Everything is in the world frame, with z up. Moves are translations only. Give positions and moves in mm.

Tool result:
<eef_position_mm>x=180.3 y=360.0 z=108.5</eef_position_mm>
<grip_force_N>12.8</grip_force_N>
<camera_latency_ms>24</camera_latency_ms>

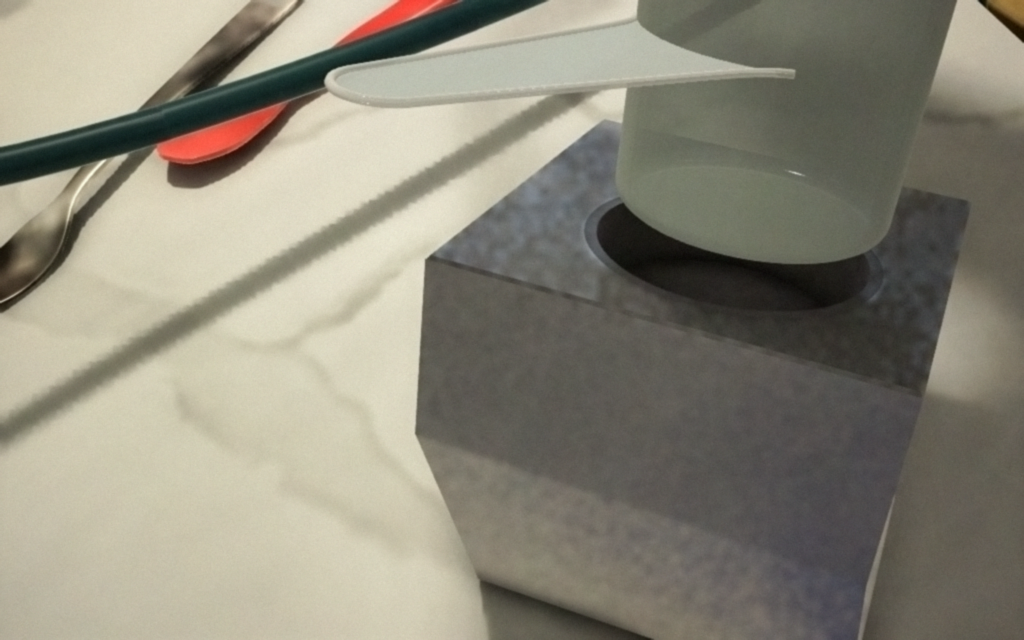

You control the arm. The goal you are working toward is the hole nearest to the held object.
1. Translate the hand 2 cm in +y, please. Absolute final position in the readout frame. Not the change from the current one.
x=180.3 y=380.0 z=108.5
